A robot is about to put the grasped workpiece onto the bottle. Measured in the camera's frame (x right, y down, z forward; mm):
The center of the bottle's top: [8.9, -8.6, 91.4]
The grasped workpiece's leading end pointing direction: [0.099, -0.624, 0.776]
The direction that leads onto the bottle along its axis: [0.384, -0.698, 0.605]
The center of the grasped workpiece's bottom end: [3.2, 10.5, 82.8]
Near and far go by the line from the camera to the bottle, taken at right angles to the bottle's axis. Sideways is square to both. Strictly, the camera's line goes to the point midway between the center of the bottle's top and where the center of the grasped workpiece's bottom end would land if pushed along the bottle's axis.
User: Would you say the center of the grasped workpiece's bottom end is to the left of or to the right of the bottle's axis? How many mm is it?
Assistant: right, 3.8 mm
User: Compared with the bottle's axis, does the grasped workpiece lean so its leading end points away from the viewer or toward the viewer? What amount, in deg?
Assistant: away, 14°
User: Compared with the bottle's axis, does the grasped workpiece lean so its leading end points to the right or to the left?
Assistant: left
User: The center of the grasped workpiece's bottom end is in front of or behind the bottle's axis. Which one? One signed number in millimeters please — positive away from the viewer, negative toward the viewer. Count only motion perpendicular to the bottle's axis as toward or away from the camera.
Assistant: 5.3
